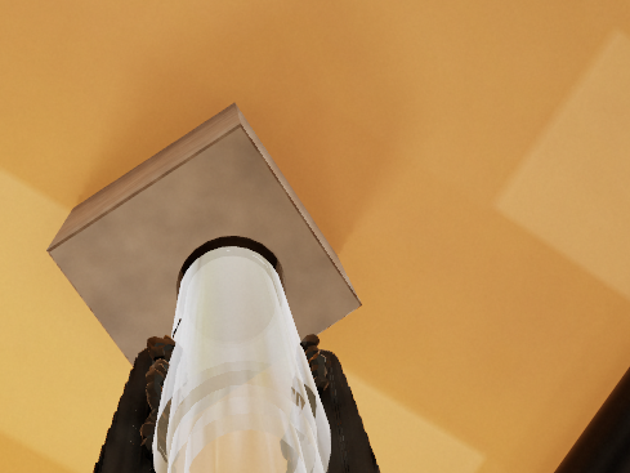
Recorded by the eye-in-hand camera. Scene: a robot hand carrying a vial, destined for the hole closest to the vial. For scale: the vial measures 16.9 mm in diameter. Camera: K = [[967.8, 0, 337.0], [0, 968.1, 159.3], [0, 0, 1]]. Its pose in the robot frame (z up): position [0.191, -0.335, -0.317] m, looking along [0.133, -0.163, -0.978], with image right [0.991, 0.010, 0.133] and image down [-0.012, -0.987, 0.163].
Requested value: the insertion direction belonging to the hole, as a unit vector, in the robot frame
[0.00, 0.00, -1.00]

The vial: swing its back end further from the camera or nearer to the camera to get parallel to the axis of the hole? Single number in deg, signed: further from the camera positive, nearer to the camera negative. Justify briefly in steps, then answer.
If it were straight, the vial would be seen about 17° from end-on
It's seen about 12° from end-on
Its back end leans 17 - 12 = 5° nearer to the camera, so its leading end points further from the camera
Answer: 5

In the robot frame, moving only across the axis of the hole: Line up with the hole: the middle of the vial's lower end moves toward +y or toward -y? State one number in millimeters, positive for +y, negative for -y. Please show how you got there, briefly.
Move to the right ≈ 0.2 mm, along [1.00, 0.08, 0.00]
Move further from the camera ≈ 6.3 mm, along [0.08, -1.00, 0.00]
y: 0.2 × 0.08 + 6.3 × -1.0 = -6.3 mm
Answer: -6.3

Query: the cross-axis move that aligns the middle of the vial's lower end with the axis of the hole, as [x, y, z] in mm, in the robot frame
[0.7, -6.2, 0.0]

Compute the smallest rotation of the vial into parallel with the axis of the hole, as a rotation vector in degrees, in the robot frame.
[5, 0, 0]

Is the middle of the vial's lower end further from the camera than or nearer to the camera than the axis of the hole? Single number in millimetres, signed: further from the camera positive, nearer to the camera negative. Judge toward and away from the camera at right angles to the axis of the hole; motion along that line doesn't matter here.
-6.3

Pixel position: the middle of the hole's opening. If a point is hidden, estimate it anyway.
(231, 289)

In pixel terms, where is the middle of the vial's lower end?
(231, 296)

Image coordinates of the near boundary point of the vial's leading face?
(226, 245)

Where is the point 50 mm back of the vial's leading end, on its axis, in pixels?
(238, 389)

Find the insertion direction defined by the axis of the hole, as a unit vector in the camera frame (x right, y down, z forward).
[-0.13, -0.16, 0.98]

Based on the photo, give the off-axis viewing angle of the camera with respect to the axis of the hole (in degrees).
17°

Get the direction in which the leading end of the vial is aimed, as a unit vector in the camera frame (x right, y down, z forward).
[-0.13, -0.07, 0.99]

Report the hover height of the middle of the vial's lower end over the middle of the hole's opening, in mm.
24.5 mm

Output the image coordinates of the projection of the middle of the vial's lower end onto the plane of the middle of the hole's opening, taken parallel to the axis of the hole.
(227, 257)

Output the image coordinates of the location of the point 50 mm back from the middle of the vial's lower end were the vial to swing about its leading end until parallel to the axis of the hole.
(242, 427)
